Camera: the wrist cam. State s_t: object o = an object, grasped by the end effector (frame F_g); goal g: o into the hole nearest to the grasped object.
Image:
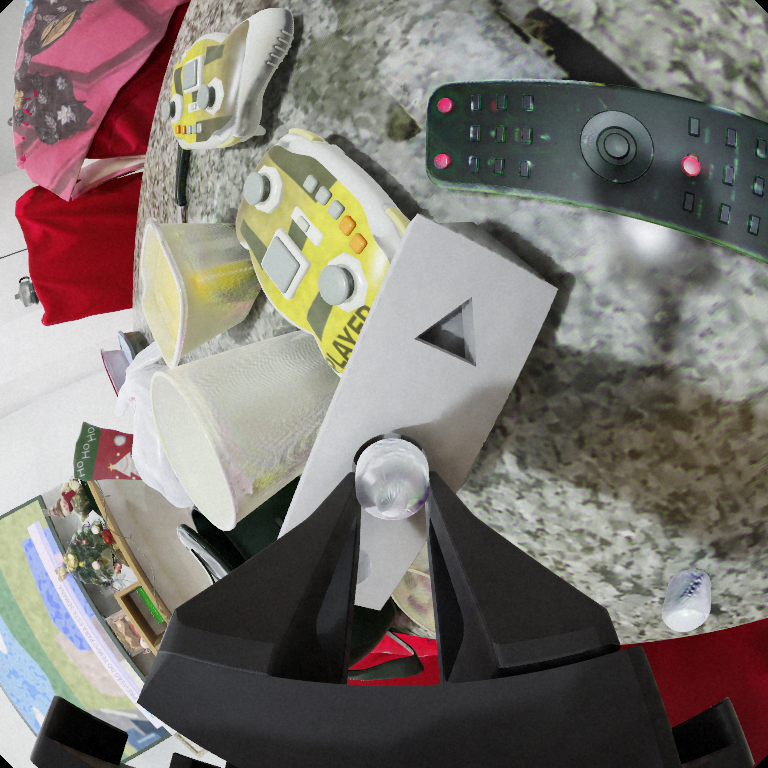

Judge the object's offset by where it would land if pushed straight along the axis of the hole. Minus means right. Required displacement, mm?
1 mm
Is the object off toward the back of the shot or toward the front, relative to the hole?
Toward the front
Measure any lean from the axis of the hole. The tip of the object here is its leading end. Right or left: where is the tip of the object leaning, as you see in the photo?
right
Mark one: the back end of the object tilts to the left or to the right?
left
